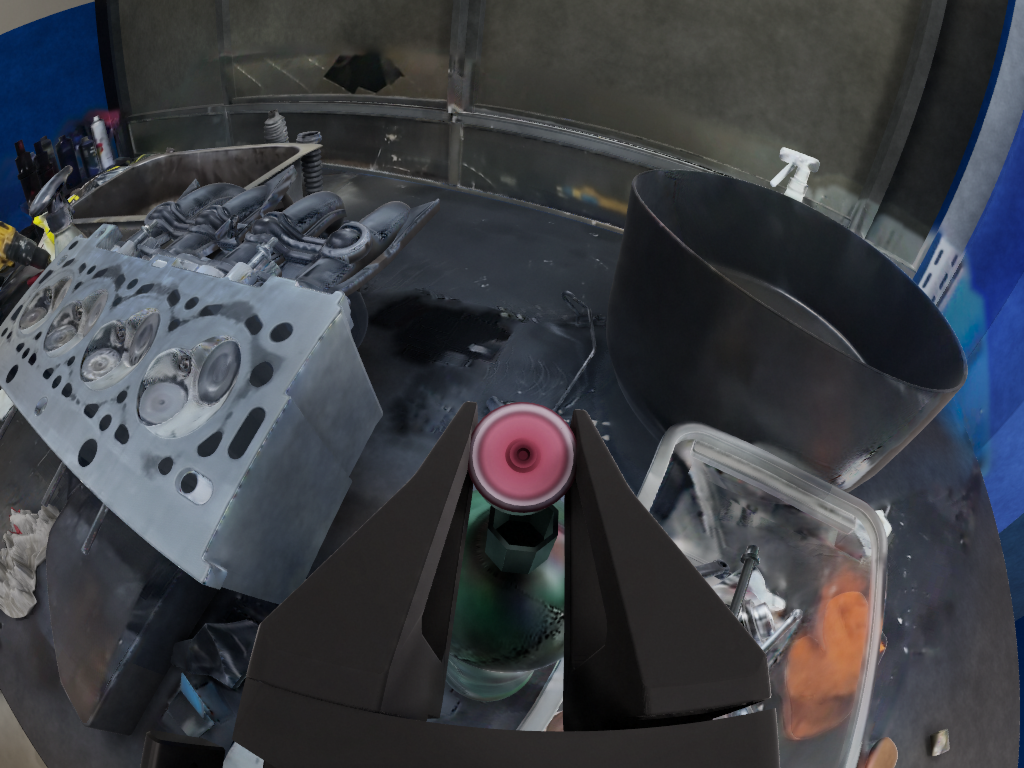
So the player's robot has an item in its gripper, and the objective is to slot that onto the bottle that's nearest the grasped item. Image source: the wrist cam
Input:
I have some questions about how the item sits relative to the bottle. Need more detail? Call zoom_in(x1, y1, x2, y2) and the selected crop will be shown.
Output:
zoom_in(390, 340, 640, 590)
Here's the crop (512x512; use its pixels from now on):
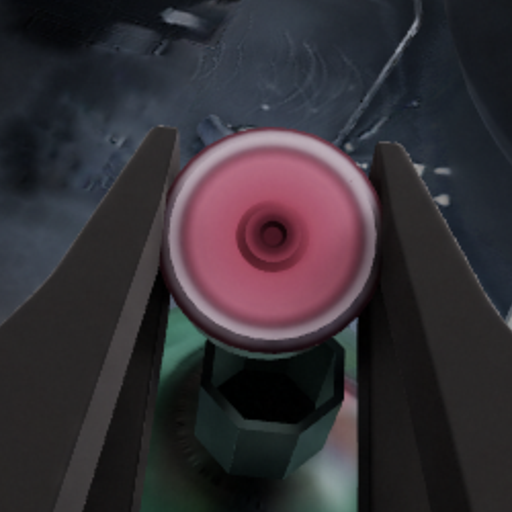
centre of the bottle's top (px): [274, 367]
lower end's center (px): [267, 261]
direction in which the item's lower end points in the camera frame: [-0.01, 0.32, 0.95]
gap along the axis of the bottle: 1.08 cm
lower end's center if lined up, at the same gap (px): [285, 328]
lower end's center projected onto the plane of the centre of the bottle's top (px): [258, 304]
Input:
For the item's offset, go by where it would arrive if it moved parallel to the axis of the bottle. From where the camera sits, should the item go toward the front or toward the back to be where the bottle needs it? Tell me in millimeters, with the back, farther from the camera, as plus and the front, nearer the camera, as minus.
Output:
-9.3 mm
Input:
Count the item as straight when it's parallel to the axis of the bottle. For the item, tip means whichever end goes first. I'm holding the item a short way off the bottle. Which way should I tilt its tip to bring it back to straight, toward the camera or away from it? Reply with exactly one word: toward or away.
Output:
toward
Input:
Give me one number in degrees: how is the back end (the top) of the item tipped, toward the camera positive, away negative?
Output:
+26°
